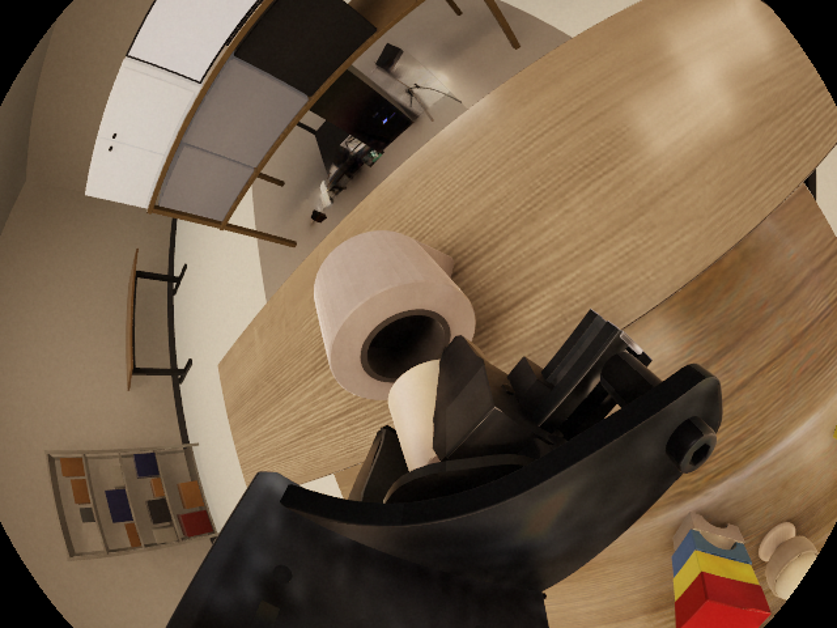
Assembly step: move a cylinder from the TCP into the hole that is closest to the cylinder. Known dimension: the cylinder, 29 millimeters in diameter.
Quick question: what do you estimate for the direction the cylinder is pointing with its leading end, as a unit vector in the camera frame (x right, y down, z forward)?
[-0.28, -0.52, 0.81]
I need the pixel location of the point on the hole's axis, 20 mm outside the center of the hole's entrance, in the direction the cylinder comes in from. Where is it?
[428, 389]
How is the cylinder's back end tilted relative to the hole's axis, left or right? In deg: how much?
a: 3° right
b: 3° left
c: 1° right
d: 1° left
b
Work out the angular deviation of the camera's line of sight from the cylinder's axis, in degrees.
50
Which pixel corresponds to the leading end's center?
[430, 392]
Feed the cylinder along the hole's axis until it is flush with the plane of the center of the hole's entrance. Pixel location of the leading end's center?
[409, 352]
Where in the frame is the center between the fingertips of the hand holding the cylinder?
[443, 410]
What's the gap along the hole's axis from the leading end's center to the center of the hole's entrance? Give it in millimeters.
19.9 mm
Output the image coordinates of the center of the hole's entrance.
[407, 349]
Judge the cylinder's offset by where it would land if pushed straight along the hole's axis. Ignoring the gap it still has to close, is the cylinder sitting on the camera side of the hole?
No
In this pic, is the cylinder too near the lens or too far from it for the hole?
Too far
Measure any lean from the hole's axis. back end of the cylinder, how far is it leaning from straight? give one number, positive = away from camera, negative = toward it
-6°
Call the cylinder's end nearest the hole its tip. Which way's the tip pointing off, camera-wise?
Away from the camera.
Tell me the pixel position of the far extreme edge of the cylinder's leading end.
[442, 415]
